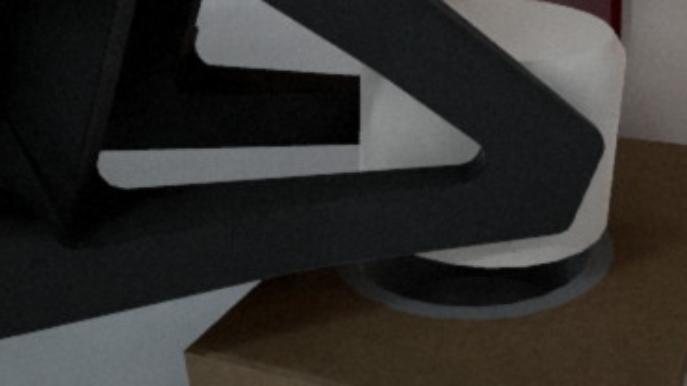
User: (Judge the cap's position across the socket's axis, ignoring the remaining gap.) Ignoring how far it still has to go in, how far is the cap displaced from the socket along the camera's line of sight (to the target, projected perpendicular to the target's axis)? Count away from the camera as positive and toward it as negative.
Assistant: -6 mm
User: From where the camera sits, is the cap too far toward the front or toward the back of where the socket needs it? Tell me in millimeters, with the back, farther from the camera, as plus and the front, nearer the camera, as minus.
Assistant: -6 mm
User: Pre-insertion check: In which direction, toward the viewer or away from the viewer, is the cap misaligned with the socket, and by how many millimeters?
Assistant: Toward the viewer, 6 mm
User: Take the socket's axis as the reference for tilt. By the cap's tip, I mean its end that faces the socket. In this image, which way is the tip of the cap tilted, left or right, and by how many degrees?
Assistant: Left, 4 degrees
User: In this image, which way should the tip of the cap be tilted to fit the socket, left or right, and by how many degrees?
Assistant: Right, 4 degrees
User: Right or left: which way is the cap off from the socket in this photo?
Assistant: It's off to the right.
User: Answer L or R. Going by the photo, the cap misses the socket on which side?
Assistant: R
